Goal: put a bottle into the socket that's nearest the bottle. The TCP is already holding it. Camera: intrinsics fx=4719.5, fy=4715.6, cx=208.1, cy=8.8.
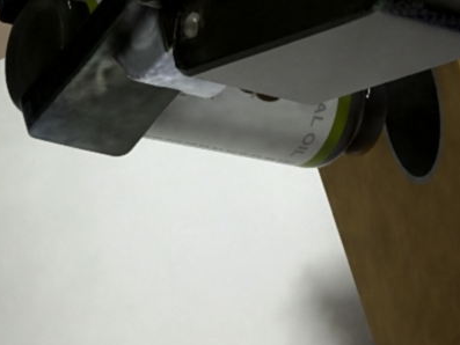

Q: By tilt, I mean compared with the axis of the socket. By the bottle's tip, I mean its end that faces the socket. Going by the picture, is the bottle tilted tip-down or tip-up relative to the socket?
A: tip-down
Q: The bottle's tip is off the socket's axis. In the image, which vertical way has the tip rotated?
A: Down
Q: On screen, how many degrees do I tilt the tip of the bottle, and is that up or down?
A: 16°, up
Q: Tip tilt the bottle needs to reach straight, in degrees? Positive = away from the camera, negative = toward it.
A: -13°
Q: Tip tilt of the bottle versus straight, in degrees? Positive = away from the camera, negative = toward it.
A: +13°
